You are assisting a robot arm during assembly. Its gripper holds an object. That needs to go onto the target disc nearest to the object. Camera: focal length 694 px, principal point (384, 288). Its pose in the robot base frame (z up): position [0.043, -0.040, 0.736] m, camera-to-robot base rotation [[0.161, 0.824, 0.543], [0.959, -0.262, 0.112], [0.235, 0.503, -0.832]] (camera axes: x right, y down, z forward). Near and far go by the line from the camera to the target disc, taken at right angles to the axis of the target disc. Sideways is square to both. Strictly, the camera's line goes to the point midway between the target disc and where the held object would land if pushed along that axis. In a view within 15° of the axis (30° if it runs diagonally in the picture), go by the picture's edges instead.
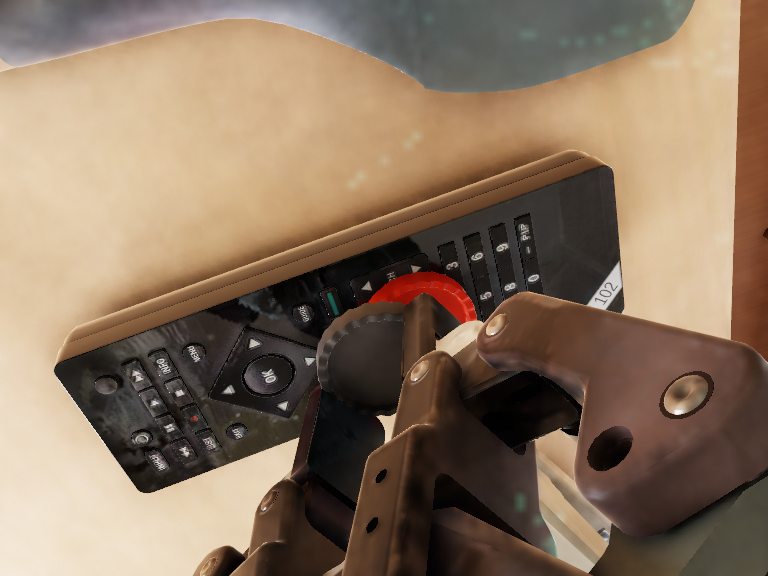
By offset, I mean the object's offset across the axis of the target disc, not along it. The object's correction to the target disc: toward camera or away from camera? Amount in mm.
Away from camera, 8.4 mm.

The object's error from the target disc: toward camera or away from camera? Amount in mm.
Toward camera, 8.4 mm.

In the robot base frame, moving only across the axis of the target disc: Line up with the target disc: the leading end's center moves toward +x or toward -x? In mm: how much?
5.9 mm +x

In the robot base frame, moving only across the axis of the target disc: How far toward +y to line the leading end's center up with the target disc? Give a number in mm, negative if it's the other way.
+13.8

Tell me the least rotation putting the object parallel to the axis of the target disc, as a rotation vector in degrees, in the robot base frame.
[-7, 0, 0]

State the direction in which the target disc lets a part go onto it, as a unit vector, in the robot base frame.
[0.00, 0.00, -1.00]

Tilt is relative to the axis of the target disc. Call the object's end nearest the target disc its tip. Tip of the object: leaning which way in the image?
Right

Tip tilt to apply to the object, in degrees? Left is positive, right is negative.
+6.8°

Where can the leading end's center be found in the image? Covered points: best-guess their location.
(380, 353)

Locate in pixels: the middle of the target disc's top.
(421, 332)

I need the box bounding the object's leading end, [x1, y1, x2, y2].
[316, 299, 442, 401]

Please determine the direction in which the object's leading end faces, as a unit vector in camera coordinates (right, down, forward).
[-0.12, -0.53, 0.84]

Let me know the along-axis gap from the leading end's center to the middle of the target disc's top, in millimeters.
11.4

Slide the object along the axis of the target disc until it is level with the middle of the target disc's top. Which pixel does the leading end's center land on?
(370, 329)
